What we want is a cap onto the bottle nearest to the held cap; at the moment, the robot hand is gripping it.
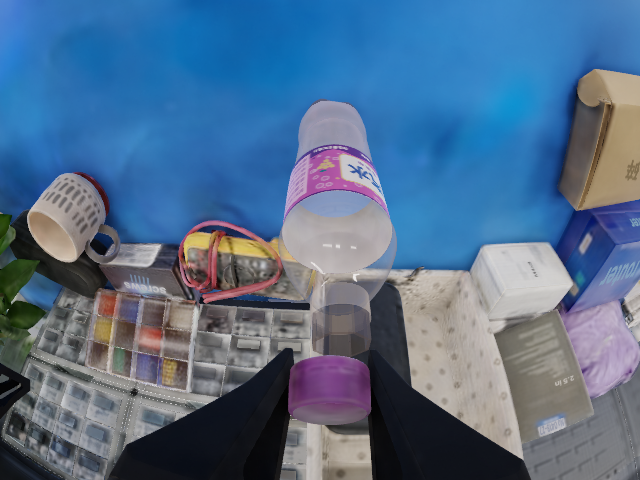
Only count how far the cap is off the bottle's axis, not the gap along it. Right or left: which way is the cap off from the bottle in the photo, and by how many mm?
Left, 5 mm
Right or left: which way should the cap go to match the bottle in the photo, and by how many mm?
Right, 5 mm
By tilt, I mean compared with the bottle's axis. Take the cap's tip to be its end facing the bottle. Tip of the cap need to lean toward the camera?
Yes
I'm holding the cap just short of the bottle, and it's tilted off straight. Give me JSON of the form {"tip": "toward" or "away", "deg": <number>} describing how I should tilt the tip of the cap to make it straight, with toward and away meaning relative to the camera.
{"tip": "toward", "deg": 5}
